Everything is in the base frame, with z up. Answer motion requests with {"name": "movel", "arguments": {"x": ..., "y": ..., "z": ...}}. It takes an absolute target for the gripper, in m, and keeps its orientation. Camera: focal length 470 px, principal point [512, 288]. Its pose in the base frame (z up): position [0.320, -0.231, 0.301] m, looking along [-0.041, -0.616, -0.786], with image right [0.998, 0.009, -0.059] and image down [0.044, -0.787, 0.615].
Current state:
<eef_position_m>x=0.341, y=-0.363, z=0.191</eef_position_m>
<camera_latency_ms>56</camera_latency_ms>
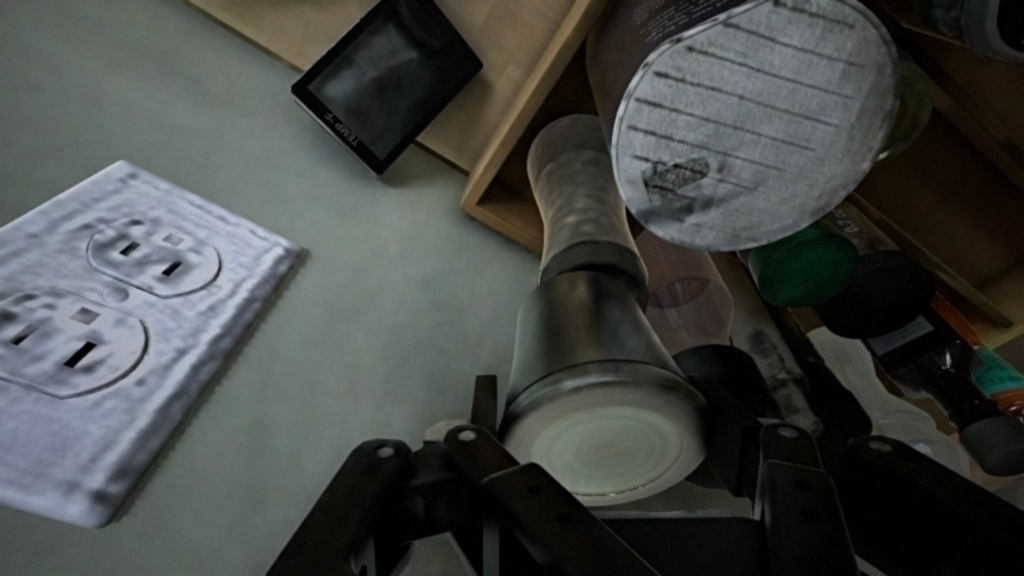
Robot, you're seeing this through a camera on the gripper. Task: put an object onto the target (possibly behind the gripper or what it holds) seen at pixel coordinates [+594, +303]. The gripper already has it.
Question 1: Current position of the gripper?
x=0.341, y=-0.363, z=0.191

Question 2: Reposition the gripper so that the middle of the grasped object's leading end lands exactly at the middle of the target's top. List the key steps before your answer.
Now at x=0.341, y=-0.363, z=0.191
Move by x=0.007, y=0.002, z=-0.008
x: 0.341 + 0.007 = 0.348
y: -0.363 + 0.002 = -0.361
z: 0.191 - 0.008 = 0.183
Answer: {"name": "movel", "arguments": {"x": 0.348, "y": -0.361, "z": 0.183}}
